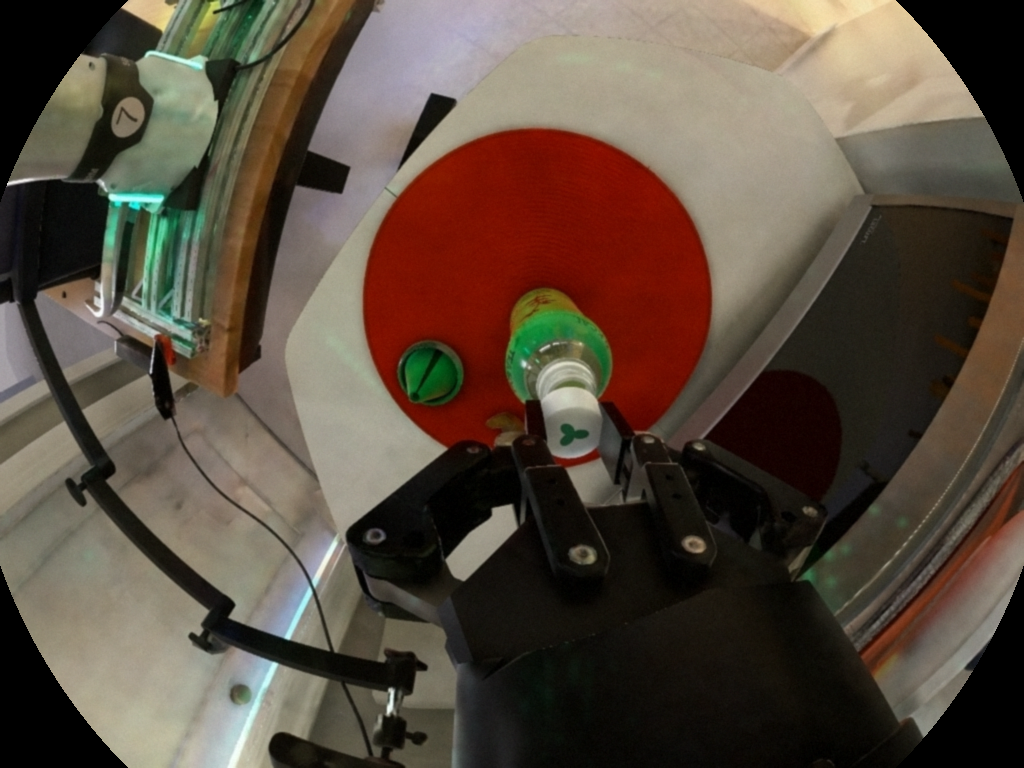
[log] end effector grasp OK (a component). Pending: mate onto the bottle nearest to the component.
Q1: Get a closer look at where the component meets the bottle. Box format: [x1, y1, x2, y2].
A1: [510, 350, 620, 460]
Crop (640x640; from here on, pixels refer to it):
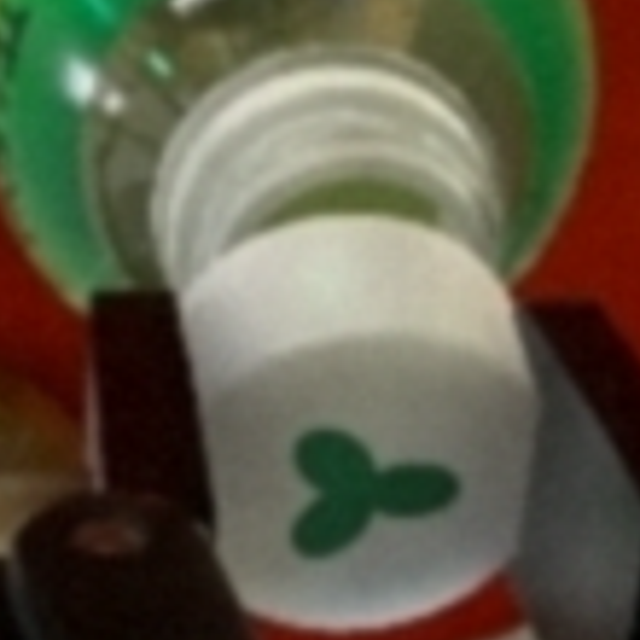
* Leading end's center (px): [336, 366]
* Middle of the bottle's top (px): [355, 296]
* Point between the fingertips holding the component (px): [344, 413]
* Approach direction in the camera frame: [0.02, -0.36, 0.93]
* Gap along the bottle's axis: 7.8 mm
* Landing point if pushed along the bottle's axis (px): [324, 326]
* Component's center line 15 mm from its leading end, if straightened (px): [359, 450]

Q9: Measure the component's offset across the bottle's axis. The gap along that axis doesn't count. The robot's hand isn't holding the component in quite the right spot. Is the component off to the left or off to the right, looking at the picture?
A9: It's off to the left.

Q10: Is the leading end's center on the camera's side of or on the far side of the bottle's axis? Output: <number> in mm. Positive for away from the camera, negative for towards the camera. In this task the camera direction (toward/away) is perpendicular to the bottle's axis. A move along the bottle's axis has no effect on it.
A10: 1.9

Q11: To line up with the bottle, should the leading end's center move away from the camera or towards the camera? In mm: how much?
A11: Towards, 1.9 mm

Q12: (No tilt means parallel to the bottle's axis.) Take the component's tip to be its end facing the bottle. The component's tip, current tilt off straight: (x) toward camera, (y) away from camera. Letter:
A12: x
